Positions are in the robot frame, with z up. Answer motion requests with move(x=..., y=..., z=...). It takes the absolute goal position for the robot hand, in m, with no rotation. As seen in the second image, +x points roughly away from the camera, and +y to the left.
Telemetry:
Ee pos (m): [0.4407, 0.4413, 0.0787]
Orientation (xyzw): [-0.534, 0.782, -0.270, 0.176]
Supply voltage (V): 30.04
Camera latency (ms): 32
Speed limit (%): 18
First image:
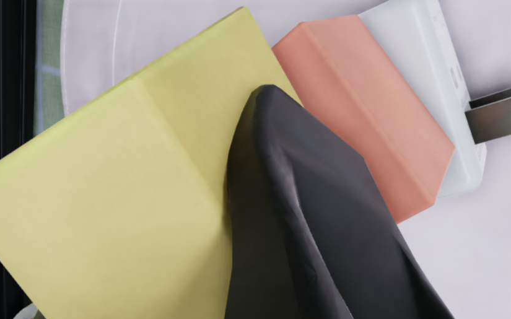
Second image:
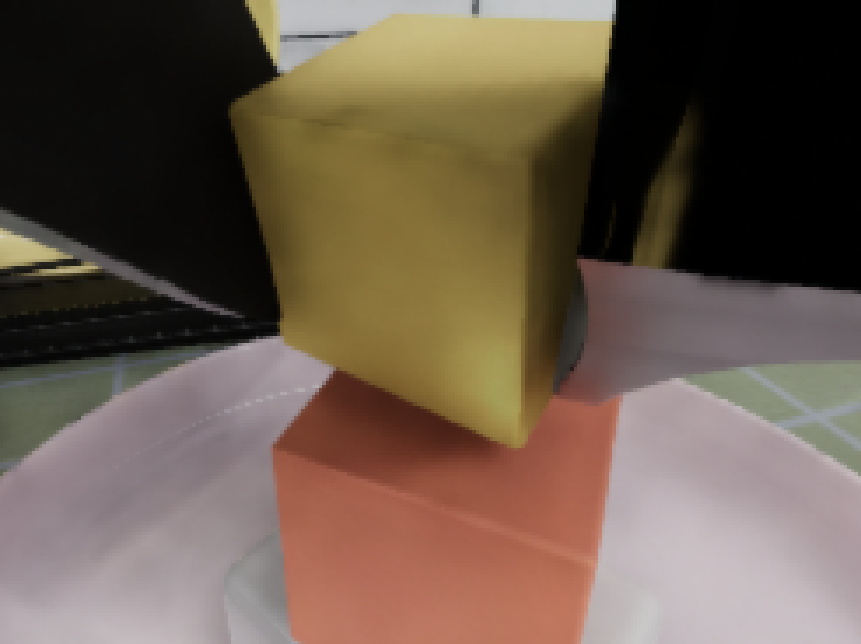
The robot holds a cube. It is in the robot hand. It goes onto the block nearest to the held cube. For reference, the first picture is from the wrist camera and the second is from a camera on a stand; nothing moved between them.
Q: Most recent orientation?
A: [-0.534, 0.782, -0.270, 0.176]
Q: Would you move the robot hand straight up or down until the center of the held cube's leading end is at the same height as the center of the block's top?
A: move(x=0.4407, y=0.4413, z=0.0727)
